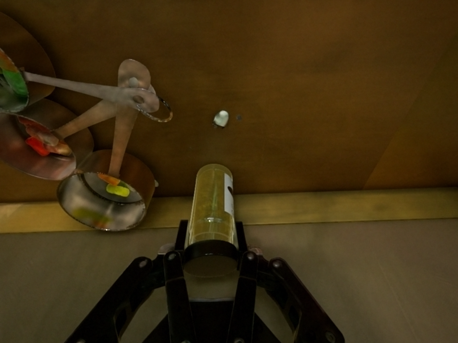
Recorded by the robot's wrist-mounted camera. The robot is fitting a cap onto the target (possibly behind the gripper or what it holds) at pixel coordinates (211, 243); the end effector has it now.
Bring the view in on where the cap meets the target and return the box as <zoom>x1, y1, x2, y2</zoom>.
<zoom>160, 190, 260, 290</zoom>
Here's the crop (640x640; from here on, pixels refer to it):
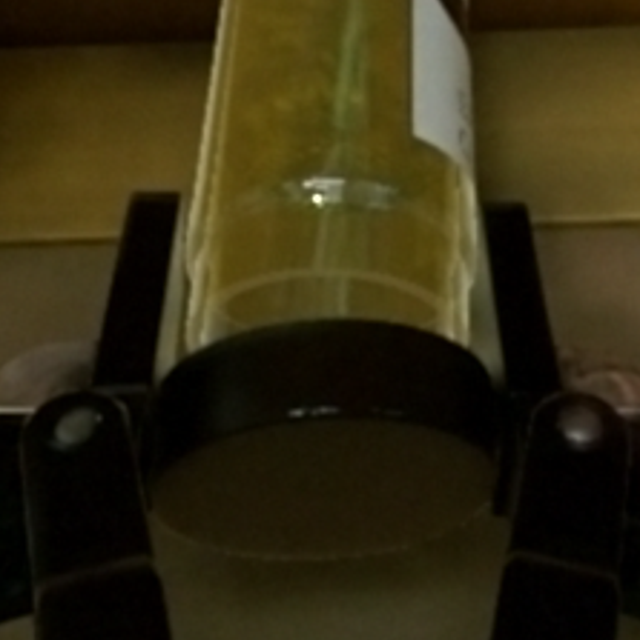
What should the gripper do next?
Tilt the cap's rear end 4° left, pivoting on its leading end. Shift the cap 2 mm to the far side. Then push it straight on.
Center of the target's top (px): (328, 344)
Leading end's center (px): (324, 400)
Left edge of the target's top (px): (184, 340)
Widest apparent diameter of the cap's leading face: 340 px
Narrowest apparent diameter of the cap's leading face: 155 px
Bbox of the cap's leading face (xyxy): [153, 316, 493, 472]
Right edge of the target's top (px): (468, 347)
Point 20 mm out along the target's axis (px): (320, 492)
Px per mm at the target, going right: 7.3
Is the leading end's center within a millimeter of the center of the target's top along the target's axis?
No
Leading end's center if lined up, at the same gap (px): (324, 408)
